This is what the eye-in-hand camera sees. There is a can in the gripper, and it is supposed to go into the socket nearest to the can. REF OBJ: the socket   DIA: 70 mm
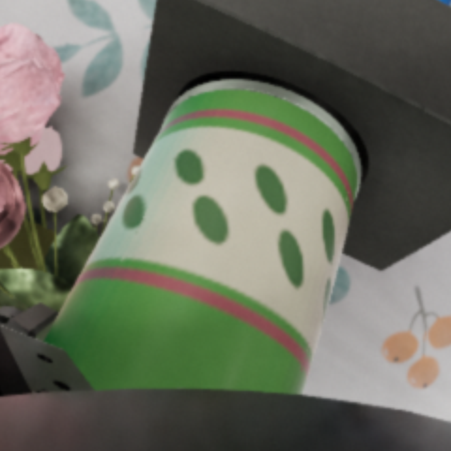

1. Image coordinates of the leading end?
x=259, y=159

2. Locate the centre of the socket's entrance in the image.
x=268, y=143

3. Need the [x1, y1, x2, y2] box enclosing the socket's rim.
[175, 71, 368, 200]

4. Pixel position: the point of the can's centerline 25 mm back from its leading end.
x=236, y=220

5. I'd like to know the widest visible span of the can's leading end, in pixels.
204 px

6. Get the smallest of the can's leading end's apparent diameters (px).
131 px

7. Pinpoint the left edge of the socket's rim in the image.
x=175, y=103

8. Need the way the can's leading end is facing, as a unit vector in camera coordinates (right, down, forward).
[0.36, -0.70, 0.61]

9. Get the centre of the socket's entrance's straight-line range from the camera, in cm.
18.9 cm

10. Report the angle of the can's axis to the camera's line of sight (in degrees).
51°

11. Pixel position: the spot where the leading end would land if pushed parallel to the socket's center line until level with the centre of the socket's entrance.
x=270, y=134

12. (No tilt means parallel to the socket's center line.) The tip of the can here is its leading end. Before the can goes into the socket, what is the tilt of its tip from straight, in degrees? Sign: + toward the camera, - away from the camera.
-9°

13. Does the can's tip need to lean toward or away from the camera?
It needs to lean toward the camera.

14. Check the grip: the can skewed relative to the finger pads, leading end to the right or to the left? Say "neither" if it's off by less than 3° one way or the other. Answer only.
neither

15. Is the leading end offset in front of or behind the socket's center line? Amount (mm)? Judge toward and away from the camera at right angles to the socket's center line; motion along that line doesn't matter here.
in front, 5.6 mm

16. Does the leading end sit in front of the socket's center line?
yes
